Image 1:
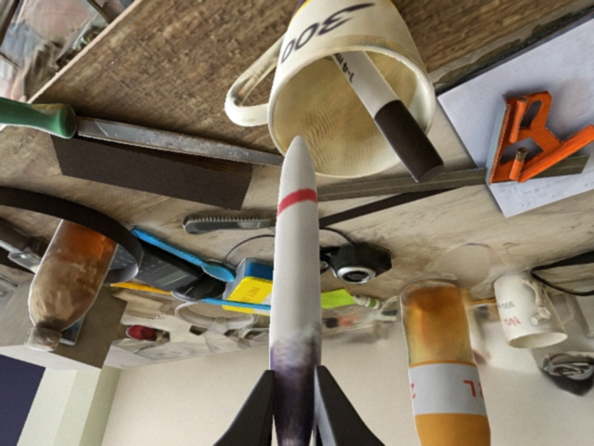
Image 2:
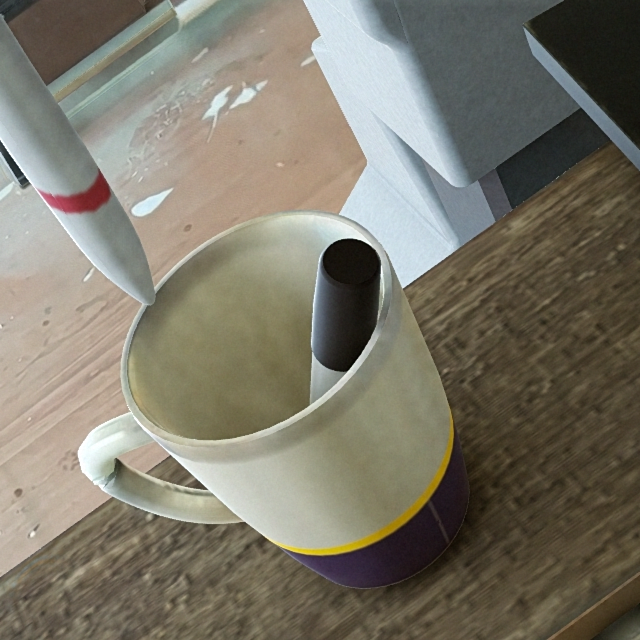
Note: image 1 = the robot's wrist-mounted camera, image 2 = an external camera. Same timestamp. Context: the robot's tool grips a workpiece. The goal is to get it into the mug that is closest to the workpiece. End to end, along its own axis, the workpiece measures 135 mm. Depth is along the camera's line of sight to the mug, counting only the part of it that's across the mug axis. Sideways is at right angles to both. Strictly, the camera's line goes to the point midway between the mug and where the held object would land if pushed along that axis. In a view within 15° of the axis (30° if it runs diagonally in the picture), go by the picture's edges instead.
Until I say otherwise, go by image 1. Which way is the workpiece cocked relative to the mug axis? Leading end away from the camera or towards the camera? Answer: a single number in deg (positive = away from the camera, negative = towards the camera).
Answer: 5
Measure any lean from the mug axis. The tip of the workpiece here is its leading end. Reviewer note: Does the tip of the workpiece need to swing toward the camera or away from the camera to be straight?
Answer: The tip needs to swing 5° toward the camera.
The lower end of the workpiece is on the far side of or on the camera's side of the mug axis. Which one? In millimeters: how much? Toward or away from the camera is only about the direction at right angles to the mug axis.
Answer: Camera's side, 5 mm
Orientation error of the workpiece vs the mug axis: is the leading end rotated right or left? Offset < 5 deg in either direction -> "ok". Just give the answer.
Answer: ok
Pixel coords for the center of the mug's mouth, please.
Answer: (348, 123)
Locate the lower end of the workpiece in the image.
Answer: (298, 136)
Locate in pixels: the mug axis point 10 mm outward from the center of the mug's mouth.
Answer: (350, 136)
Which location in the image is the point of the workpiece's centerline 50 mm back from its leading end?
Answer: (297, 214)
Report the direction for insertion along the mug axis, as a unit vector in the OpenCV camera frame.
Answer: [0.01, -0.83, 0.55]
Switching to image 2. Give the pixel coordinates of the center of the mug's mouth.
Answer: (251, 322)
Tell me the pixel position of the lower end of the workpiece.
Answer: (152, 304)
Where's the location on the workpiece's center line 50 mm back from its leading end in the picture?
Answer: (64, 172)
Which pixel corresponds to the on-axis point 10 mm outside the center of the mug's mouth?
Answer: (236, 300)
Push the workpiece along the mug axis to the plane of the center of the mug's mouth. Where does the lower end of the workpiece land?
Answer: (173, 331)
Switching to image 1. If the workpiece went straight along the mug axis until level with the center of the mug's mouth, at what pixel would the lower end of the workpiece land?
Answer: (299, 118)
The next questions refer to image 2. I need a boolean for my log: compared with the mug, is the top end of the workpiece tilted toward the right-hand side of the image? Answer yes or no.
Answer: yes
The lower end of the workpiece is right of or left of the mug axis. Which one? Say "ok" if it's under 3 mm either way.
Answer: Left
